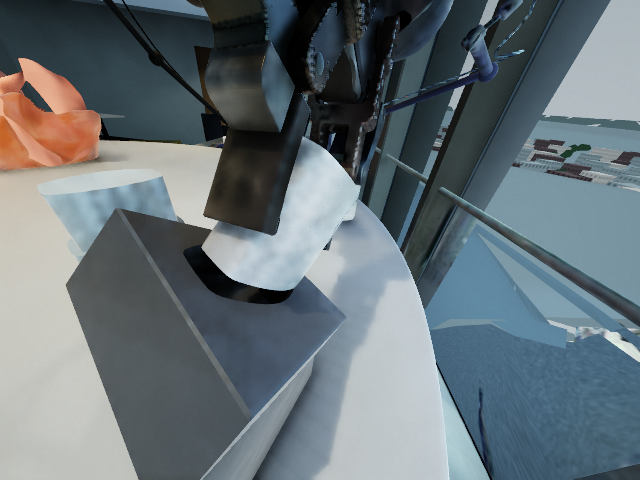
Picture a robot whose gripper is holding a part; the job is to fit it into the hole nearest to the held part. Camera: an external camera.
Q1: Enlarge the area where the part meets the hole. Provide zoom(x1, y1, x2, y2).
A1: zoom(140, 110, 400, 370)
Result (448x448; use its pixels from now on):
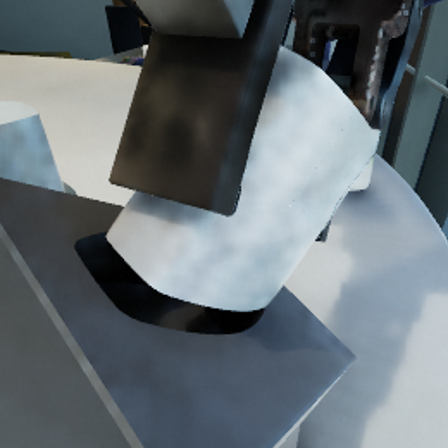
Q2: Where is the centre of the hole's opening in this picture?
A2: [192, 278]
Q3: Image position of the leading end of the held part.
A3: [206, 268]
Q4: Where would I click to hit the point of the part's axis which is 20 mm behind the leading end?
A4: [255, 197]
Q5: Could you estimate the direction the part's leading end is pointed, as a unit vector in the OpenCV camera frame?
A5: [-0.58, 0.81, 0.07]
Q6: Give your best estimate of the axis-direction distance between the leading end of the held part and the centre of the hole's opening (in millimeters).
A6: 3
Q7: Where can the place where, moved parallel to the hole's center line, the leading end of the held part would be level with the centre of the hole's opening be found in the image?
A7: [198, 278]
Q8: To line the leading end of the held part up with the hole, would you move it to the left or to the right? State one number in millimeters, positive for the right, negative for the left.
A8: -1
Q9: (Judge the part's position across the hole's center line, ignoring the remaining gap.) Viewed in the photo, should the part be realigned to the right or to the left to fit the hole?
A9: Left
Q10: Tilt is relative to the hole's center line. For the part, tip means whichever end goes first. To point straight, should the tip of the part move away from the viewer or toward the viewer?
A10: away
